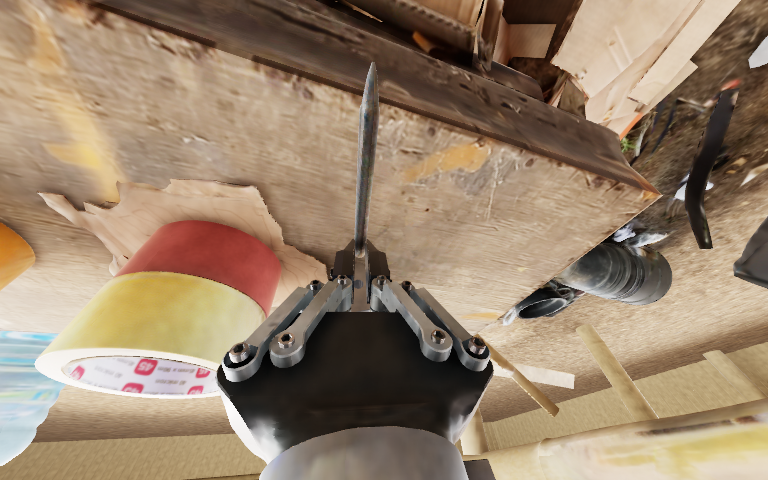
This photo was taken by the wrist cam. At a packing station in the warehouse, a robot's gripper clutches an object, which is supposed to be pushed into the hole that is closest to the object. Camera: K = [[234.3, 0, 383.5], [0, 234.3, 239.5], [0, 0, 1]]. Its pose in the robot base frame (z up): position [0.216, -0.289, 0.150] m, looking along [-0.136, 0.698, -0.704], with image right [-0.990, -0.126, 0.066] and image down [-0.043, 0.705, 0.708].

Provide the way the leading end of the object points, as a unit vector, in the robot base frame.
[-0.01, 0.99, -0.13]
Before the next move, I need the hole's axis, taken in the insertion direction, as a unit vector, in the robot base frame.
[0.00, 1.00, 0.00]
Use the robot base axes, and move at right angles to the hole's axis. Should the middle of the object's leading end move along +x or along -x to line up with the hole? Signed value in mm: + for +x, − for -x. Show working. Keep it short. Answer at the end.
Move right ≈ 1.0 mm, along [-1.00, 0.00, 0.06]
Move to the far side ≈ -5.4 mm, along [-0.06, 0.00, -1.00]
x: 1.0 × -1.0 + -5.4 × -0.06 = -0.7 mm
Answer: -0.7
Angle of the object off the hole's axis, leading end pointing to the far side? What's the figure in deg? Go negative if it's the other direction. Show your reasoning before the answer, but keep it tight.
If it were straight, the object would be seen about 42° from end-on
It's seen about 34° from end-on
Its tail end leans 42 - 34 = 8° to the near side, so its leading end points to the far side
Answer: 8
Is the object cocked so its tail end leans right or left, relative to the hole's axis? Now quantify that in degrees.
0 degrees
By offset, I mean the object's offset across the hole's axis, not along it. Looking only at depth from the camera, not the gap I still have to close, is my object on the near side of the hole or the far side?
It's on the far side.
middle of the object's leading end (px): (359, 254)
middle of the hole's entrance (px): (358, 284)
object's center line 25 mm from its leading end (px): (360, 235)
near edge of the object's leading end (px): (359, 258)
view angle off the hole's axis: 34 degrees
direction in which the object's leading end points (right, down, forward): [-0.12, 0.61, 0.79]
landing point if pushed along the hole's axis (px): (357, 279)
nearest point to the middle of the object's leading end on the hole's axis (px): (360, 259)
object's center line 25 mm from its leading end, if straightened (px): (361, 231)
